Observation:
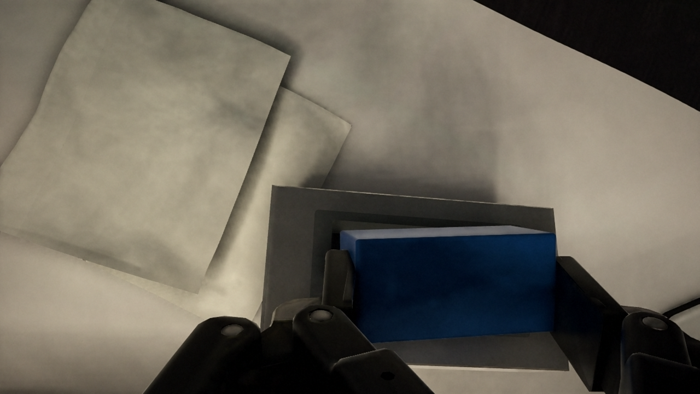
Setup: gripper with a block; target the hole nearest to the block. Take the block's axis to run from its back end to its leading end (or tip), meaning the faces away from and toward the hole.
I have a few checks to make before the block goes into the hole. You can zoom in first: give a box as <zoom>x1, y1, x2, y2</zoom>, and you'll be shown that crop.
<zoom>290, 54, 630, 394</zoom>
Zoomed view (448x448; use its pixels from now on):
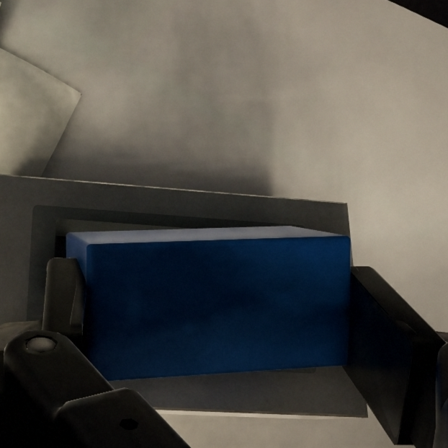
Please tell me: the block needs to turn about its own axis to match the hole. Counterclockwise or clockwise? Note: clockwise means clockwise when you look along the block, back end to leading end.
Clockwise
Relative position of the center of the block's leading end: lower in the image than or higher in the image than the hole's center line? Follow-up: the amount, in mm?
0.5 mm lower
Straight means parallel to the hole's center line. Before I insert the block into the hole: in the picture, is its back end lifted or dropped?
Dropped
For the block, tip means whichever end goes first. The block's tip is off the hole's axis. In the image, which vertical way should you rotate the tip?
Down
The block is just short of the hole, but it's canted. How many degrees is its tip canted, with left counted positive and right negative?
+2°
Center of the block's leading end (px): (181, 285)
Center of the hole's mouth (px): (173, 288)
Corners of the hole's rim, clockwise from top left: (55, 218), (285, 235), (293, 359), (50, 347)
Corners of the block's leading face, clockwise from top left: (65, 232), (291, 225), (291, 336), (66, 349)
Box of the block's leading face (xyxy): [65, 225, 291, 349]
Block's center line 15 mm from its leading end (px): (202, 296)
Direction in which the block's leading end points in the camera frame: [-0.17, -0.04, 0.98]
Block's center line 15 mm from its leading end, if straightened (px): (200, 273)
